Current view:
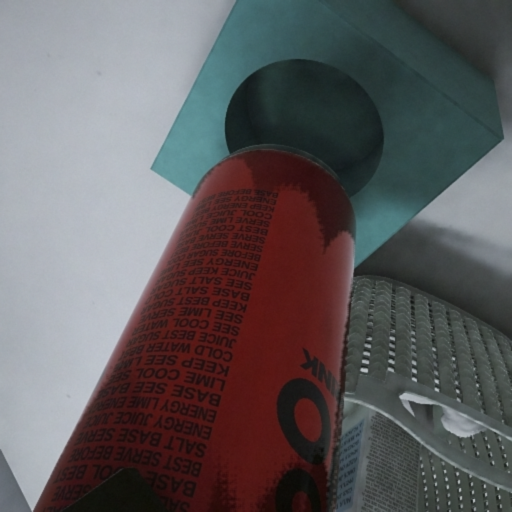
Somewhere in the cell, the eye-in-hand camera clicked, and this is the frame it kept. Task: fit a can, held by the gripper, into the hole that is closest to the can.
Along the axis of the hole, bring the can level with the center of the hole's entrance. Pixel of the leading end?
(288, 179)
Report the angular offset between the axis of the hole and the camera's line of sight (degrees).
30 deg
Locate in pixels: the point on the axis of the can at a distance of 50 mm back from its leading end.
(246, 314)
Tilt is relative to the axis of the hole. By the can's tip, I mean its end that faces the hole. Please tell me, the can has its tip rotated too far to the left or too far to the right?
Too far to the left.
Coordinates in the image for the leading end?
(275, 209)
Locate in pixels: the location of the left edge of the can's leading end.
(205, 182)
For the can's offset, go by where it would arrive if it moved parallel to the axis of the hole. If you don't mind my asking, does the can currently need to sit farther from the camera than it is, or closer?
closer
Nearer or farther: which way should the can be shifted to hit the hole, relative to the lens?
Nearer
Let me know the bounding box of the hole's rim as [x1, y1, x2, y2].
[224, 59, 383, 207]
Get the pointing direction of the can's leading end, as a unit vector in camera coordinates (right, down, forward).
[0.19, -0.66, 0.73]
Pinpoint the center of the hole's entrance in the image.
(301, 140)
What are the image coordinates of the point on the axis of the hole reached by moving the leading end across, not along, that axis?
(287, 169)
